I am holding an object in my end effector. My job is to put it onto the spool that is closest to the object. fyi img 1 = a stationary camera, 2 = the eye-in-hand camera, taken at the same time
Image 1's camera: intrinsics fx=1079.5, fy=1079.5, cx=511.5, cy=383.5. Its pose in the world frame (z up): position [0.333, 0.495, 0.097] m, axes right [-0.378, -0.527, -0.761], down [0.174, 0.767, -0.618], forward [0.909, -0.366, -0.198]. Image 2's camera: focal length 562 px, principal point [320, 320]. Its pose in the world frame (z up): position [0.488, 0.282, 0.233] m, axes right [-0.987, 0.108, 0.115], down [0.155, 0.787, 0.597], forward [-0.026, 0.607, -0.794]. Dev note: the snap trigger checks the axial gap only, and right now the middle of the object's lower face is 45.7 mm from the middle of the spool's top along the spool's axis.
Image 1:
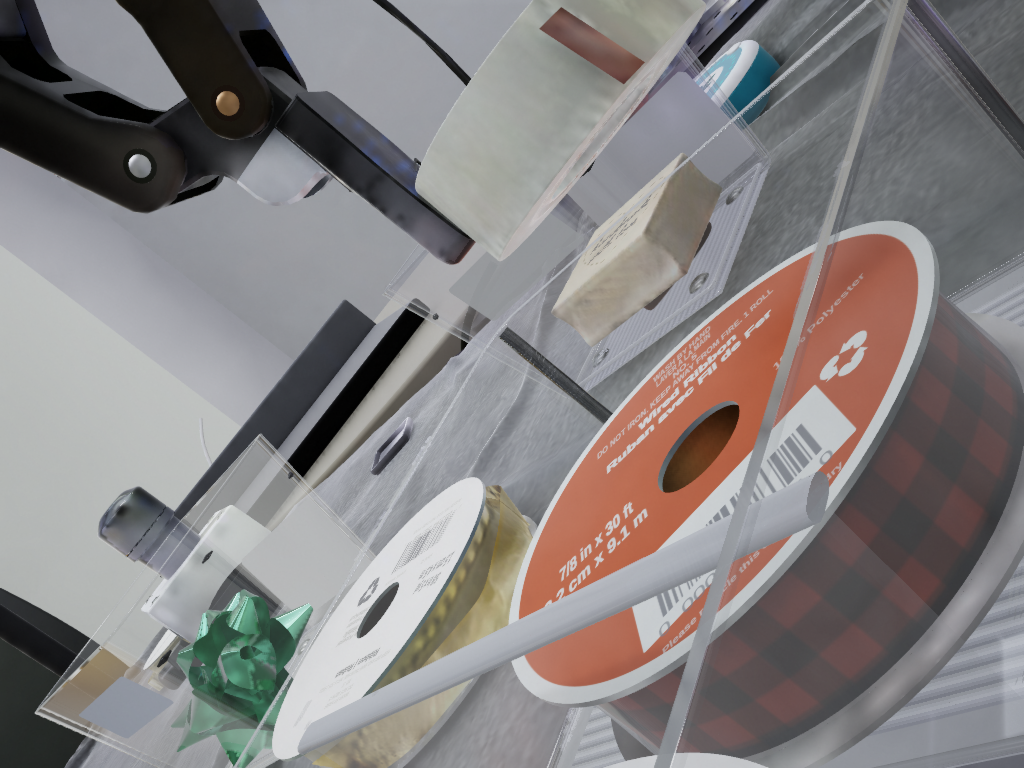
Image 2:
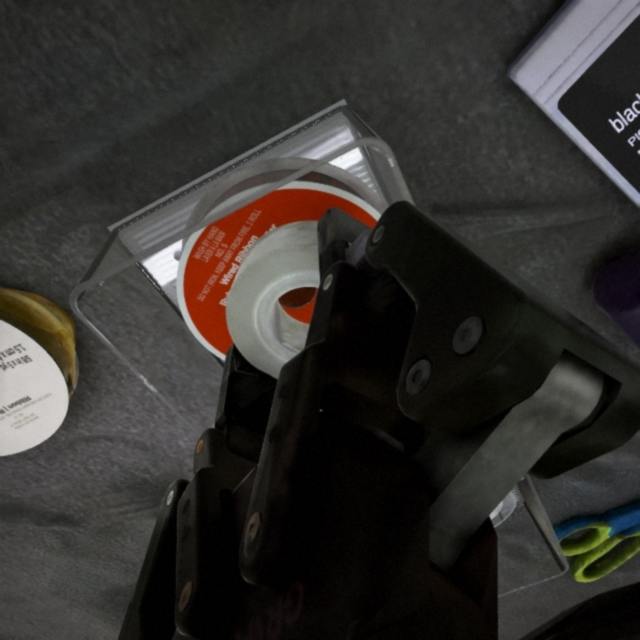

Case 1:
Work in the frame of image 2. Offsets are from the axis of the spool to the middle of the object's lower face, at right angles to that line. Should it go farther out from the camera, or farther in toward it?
Farther out from the camera, 28 mm.
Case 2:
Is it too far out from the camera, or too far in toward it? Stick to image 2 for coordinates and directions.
Too far in toward the camera, 28 mm.
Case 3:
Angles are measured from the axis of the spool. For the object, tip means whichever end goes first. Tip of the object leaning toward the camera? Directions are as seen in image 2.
No
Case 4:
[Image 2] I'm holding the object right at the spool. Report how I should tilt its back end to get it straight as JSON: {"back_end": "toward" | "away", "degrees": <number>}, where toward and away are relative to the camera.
{"back_end": "away", "degrees": 5}
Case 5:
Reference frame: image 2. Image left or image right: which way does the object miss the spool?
Image right
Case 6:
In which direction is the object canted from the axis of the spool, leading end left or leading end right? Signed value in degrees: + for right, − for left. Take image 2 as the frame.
9
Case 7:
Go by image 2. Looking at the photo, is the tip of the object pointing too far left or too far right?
It's pointing too far right.
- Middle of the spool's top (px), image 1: [696, 445]
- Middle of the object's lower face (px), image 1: [602, 136]
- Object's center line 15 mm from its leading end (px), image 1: [532, 77]
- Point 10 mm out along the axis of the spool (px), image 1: [653, 409]
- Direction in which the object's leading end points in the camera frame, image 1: [0.77, 0.64, 0.02]
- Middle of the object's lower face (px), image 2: [320, 293]
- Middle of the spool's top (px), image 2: [294, 290]
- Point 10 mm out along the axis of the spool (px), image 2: [296, 304]
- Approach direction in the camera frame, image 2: [-0.12, -0.60, 0.79]
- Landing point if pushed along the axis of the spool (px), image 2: [307, 230]
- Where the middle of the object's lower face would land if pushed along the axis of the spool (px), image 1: [799, 311]
